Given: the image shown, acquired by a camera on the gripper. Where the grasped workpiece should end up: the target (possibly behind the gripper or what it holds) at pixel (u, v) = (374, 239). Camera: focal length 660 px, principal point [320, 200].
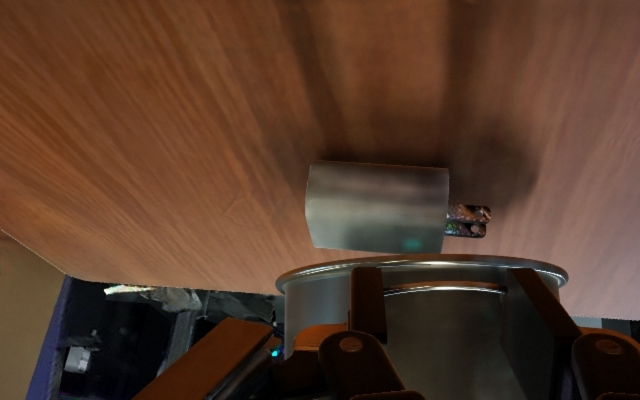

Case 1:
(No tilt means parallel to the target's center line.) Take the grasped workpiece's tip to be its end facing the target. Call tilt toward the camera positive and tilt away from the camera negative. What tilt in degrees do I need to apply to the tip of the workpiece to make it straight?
-11°
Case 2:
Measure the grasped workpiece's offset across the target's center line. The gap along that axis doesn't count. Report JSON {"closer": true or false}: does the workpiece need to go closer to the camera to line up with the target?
{"closer": false}
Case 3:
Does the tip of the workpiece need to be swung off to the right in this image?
Yes.
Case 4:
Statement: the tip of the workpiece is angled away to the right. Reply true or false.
false
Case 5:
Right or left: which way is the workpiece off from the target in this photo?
It's off to the right.
